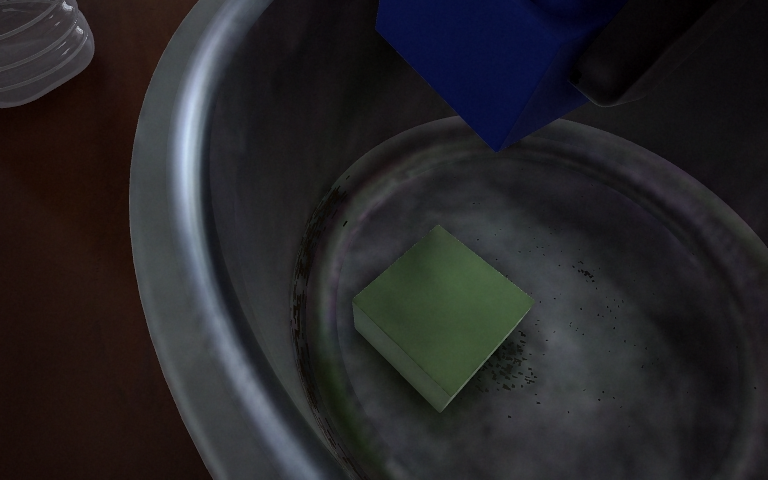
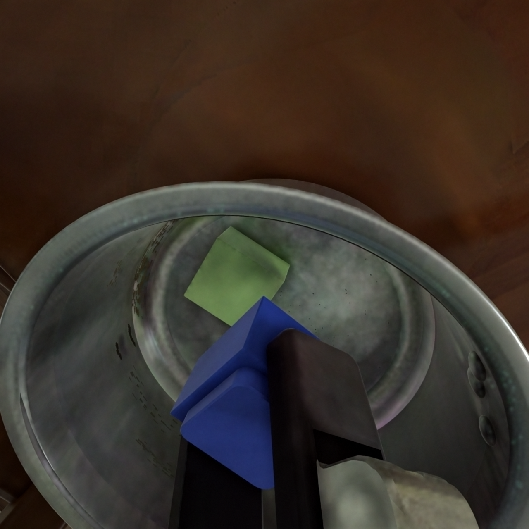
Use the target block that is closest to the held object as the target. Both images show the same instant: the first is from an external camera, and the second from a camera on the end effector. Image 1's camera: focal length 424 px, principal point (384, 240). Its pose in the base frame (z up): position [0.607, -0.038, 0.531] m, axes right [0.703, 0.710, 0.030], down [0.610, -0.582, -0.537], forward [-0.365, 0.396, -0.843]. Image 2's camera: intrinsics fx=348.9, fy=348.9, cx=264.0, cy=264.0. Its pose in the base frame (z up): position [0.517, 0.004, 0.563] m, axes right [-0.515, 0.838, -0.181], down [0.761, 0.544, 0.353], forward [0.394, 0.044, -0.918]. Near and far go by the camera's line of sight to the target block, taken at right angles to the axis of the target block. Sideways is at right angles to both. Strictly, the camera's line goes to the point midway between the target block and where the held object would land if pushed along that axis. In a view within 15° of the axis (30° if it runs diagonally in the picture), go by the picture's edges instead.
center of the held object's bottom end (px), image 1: (497, 58)
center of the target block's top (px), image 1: (444, 300)
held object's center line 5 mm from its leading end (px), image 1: (509, 33)
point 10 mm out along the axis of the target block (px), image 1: (450, 281)
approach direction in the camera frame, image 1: [-0.03, 0.54, 0.84]
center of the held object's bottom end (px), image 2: (273, 363)
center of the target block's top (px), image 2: (231, 289)
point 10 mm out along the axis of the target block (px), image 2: (224, 299)
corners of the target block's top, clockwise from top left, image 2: (216, 237), (285, 281), (245, 336), (182, 296)
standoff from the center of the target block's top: 47.7 mm
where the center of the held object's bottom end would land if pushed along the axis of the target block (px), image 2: (292, 289)
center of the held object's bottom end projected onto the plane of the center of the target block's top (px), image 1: (452, 216)
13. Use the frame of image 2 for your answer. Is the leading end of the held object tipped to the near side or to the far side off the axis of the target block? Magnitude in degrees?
8° to the near side
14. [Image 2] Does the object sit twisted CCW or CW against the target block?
It sits twisted 8° CW.
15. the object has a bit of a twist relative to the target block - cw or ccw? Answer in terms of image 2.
cw
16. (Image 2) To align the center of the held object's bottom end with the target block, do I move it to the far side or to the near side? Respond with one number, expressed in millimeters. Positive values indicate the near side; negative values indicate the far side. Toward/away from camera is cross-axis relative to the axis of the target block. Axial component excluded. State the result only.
-11.0
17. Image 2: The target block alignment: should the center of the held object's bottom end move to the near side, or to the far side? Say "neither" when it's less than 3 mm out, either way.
far side
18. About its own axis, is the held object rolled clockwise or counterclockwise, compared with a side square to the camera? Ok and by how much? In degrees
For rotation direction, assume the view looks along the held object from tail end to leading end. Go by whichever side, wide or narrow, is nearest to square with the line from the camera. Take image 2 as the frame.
28° clockwise
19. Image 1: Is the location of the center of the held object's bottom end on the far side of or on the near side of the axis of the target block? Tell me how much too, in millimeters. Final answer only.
24.8 mm to the far side
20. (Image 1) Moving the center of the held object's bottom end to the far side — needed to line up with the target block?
no
